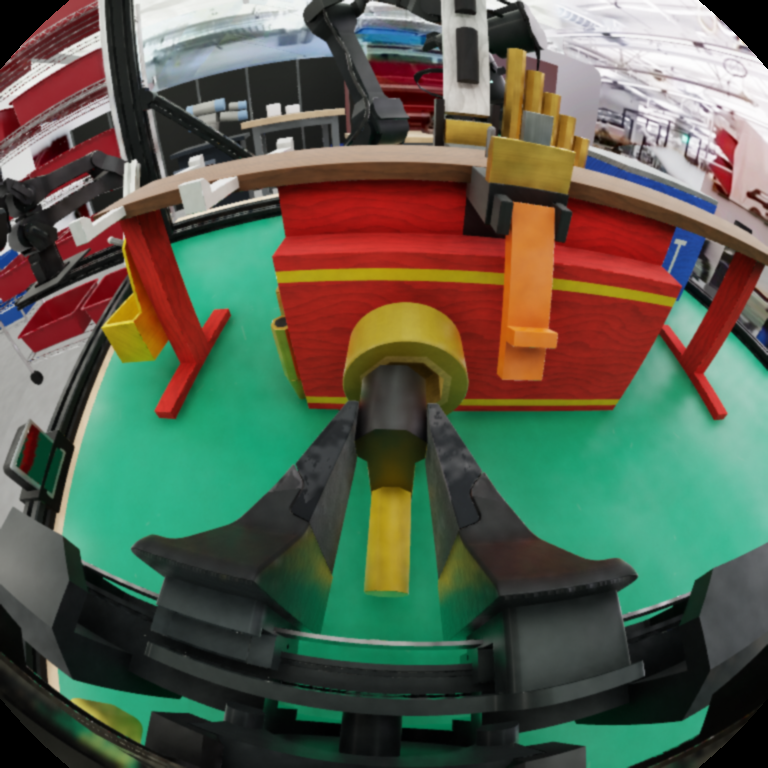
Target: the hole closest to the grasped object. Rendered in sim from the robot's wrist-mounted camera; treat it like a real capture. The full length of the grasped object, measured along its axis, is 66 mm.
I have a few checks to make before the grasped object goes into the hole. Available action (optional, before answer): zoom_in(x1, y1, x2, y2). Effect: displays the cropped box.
zoom_in(210, 250, 530, 570)
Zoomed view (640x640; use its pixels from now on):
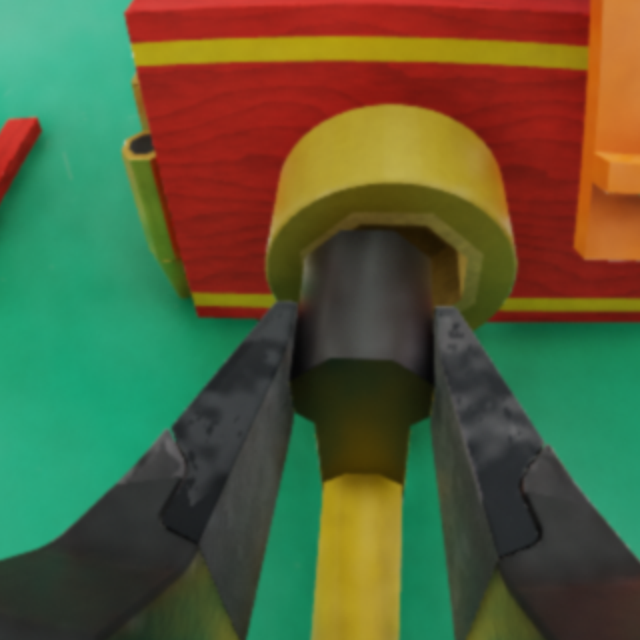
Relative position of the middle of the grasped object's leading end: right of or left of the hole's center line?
left
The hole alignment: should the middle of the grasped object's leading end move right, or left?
right
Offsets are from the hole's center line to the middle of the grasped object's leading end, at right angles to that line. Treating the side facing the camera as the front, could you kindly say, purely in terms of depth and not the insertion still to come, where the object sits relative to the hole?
In front of it
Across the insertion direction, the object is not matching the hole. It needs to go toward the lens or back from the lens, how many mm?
Back from the lens, 4 mm.
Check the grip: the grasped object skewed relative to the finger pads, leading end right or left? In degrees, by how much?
0°
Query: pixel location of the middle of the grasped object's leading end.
(368, 273)
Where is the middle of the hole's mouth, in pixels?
(391, 278)
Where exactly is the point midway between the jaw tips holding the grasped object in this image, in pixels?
(366, 327)
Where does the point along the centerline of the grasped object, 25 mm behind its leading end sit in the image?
(362, 390)
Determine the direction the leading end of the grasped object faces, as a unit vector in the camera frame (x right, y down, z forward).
[0.05, -0.72, 0.69]
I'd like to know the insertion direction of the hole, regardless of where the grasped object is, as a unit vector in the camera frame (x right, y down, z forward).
[0.04, -0.73, 0.69]
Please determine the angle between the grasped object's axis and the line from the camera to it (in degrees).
47
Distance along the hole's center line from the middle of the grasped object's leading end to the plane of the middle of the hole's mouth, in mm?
3 mm
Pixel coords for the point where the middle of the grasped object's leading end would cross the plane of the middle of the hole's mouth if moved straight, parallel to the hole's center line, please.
(368, 263)
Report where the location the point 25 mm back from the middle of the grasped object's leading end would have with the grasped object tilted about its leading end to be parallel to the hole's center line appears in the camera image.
(364, 390)
